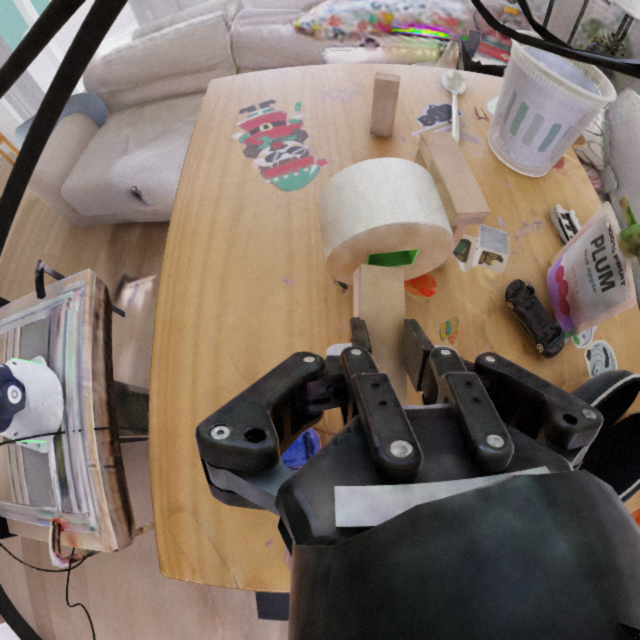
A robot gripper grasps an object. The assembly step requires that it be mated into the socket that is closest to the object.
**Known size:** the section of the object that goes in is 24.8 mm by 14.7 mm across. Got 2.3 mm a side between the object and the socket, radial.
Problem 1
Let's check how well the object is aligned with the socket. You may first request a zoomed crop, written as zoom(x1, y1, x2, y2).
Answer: zoom(230, 160, 470, 400)
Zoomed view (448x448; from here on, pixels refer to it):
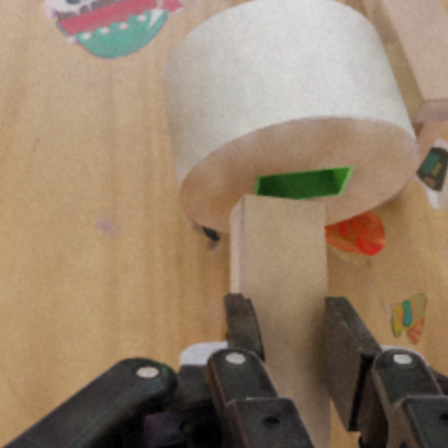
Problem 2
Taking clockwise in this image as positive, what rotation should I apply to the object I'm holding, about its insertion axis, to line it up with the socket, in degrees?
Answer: -13°
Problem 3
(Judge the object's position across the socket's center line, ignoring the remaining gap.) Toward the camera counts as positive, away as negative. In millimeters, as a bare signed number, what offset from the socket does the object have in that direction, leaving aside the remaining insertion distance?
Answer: 15.7
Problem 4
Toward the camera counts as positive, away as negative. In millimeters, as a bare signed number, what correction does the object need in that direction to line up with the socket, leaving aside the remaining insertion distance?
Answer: -15.7
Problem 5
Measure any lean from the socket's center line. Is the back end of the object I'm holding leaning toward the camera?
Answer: No.
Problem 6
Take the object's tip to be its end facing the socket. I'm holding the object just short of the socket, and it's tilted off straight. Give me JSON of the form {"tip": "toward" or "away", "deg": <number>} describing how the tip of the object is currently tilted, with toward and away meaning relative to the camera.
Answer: {"tip": "toward", "deg": 2}
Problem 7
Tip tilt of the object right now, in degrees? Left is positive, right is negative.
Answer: -9°
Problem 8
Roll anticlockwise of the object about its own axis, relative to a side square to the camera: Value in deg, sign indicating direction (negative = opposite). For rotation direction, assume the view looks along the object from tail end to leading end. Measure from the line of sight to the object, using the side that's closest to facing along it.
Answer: -20
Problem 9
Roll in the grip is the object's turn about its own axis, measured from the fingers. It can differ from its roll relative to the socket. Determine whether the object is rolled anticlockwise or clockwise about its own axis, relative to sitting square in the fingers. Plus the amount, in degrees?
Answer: 10° clockwise
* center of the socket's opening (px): [301, 186]
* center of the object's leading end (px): [276, 206]
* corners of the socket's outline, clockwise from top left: [260, 177], [350, 167], [338, 194], [256, 204]
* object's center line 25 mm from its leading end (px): [278, 288]
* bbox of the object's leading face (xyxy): [229, 192, 324, 218]
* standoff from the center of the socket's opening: 12.4 mm
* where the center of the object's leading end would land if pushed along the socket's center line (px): [268, 170]
